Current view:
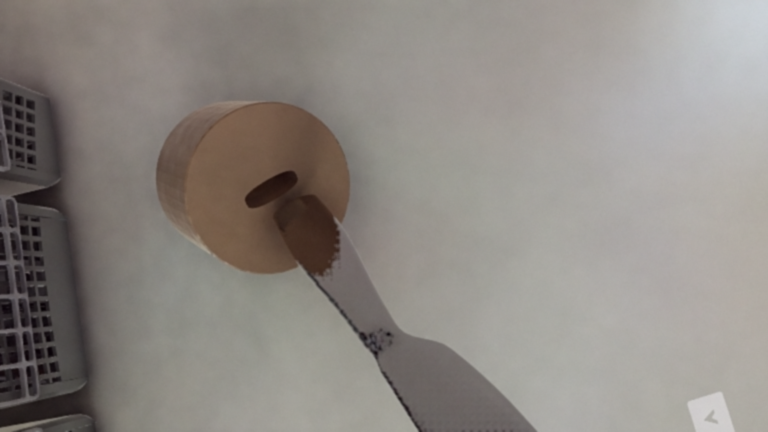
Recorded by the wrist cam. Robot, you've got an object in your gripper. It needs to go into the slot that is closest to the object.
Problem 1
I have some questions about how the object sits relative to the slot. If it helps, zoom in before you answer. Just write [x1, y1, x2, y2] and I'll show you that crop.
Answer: [180, 70, 430, 320]
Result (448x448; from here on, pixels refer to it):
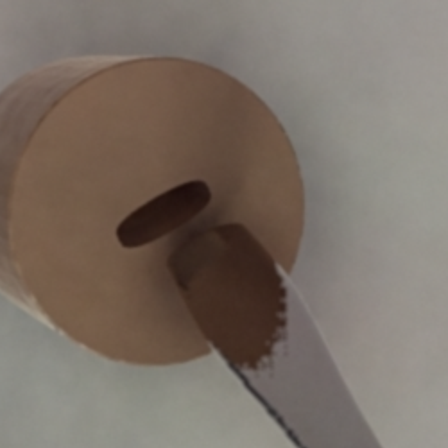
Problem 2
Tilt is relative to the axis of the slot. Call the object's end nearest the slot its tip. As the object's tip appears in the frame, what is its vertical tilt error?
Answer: Tip tilted up
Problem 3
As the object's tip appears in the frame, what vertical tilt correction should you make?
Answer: Tip tilted down
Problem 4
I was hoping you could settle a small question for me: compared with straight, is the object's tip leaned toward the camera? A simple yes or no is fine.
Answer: No
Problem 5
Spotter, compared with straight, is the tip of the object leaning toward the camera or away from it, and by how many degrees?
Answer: Away from the camera, 5°
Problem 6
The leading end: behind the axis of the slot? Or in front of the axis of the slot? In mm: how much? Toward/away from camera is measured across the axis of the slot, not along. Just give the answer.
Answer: 9.0 mm behind
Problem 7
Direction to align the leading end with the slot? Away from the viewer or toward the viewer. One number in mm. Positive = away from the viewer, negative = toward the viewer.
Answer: -9.0
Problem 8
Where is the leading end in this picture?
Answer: (203, 243)
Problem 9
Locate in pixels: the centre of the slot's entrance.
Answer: (164, 213)
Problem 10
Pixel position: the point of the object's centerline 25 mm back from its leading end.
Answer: (230, 281)
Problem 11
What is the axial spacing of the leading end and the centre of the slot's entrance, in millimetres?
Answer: 3.5
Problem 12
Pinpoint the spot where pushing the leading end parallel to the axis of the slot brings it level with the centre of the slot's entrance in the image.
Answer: (197, 241)
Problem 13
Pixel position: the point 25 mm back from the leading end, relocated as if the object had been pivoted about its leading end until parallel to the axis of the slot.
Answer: (248, 258)
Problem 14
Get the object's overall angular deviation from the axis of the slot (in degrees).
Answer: 13
